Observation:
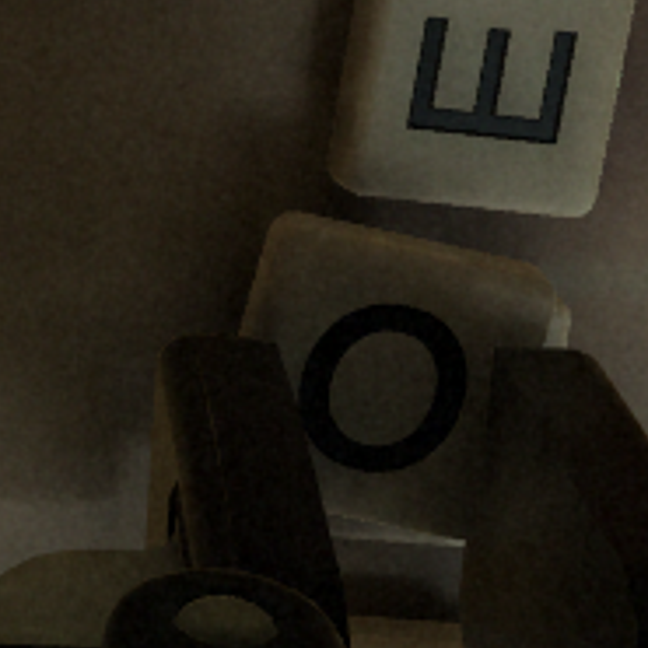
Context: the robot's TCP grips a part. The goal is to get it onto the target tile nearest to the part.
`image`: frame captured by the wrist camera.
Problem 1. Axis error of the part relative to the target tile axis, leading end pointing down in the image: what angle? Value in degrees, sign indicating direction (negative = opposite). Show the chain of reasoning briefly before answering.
Leading end at [372, 365]
10 mm back along its center line: [405, 427]
If it were straight, that would be at [425, 417]
The difference has a component of 10.1 px down in the image
At about 15.13 px/mm, that's 10.1 / 15.13 = 0.7 mm
Its back end leans asin(0.7 / 10) = 4° that way, so its leading end points up in the image
So: -4

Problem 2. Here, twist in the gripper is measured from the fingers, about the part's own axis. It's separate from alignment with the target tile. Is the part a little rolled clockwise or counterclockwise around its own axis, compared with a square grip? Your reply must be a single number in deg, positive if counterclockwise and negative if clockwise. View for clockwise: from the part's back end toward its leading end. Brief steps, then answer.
Across its leading end, its midline runs from [235, 336] to [507, 395]
Square in the fingers, that would run from [231, 362] to [512, 369]
So it's rolled about 11° clockwise
So: -11

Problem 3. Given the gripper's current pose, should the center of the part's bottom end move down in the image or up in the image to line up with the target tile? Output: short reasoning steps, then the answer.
Leading end at [372, 365], target tile at [429, 420]
Gap along the axis ≈ 7.1 mm
Pushed straight on, it lands at [338, 332]
Its miss has a component of 93.0 px up in the image
Scale that way ≈ 13.66 px/mm
Offset = 93.0 / 13.66 = 6.8 mm
So: down

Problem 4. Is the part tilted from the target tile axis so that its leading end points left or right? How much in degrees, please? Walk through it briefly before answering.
Leading end at [372, 365]
10 mm back along its center line: [405, 427]
If it were straight, that would be at [425, 417]
The difference has a component of 18.6 px left
At about 15.23 px/mm, that's 18.6 / 15.23 = 1.2 mm
Its back end leans asin(1.2 / 10) = 7° that way, so its leading end points right
So: 7° right

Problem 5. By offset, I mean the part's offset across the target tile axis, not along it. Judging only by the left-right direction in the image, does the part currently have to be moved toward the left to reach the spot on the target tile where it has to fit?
No

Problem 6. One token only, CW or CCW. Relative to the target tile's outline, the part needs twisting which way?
CCW

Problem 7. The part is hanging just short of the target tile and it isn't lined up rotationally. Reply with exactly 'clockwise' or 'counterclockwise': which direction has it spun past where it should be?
clockwise

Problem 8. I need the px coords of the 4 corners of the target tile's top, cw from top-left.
[323, 277], [580, 302], [531, 558], [278, 538]

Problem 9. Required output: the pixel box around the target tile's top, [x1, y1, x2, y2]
[278, 277, 580, 558]

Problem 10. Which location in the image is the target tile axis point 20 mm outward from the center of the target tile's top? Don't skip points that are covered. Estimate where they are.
[542, 530]

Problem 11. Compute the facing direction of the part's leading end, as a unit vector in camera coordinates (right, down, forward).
[-0.04, -0.25, 0.97]

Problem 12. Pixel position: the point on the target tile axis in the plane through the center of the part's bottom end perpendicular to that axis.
[466, 456]
